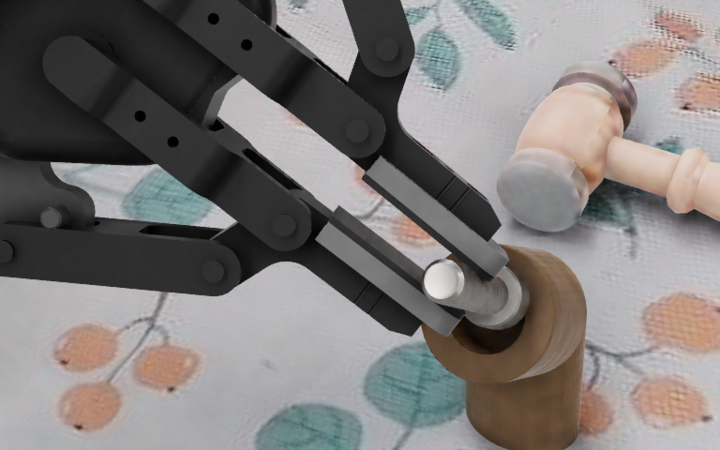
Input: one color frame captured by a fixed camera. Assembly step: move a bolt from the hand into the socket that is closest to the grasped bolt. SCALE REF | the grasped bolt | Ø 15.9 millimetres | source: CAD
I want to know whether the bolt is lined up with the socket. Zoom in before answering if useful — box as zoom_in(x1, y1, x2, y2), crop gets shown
zoom_in(390, 180, 630, 420)
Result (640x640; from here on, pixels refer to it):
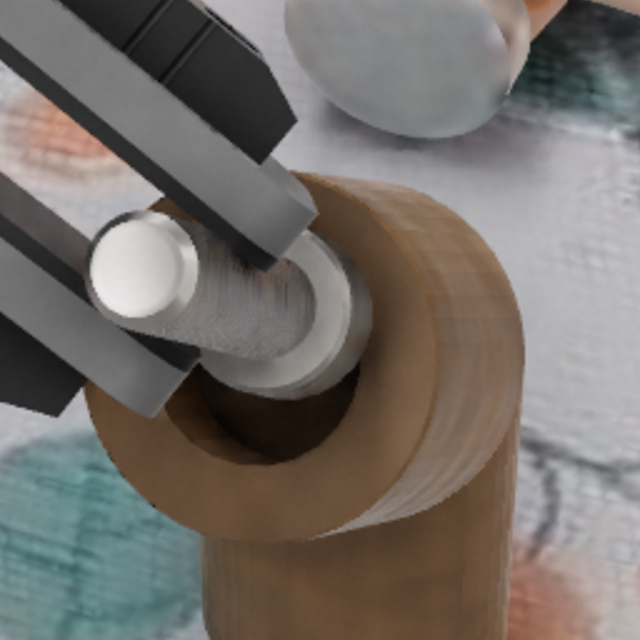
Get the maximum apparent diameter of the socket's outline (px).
221 px
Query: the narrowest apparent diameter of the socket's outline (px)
209 px
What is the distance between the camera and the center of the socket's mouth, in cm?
32.1 cm
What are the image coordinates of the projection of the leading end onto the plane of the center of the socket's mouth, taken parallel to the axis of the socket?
(297, 314)
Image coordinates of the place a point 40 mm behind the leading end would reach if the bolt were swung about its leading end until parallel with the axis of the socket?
(148, 317)
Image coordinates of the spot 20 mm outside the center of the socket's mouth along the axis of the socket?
(186, 359)
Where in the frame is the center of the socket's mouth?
(254, 356)
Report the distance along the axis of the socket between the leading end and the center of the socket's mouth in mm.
2.1 mm
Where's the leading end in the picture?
(291, 314)
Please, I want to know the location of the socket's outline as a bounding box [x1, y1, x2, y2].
[151, 246, 360, 466]
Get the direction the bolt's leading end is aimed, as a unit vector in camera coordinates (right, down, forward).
[0.35, 0.13, 0.93]
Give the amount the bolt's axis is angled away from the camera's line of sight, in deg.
14.9°
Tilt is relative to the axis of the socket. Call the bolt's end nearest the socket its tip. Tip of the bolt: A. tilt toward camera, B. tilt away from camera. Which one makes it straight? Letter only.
A
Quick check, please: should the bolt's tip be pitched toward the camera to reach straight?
Yes
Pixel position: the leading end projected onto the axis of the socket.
(247, 356)
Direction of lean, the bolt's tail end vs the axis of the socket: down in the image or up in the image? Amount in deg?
Up, 4.5°
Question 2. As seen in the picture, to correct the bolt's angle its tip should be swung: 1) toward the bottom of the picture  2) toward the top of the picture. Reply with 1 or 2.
2
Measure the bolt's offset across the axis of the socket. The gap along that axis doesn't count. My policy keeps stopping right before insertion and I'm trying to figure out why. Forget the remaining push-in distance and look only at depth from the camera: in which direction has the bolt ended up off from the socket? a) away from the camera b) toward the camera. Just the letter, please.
b
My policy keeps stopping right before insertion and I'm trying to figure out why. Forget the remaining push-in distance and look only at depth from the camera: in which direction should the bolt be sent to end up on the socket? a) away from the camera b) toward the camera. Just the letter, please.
a
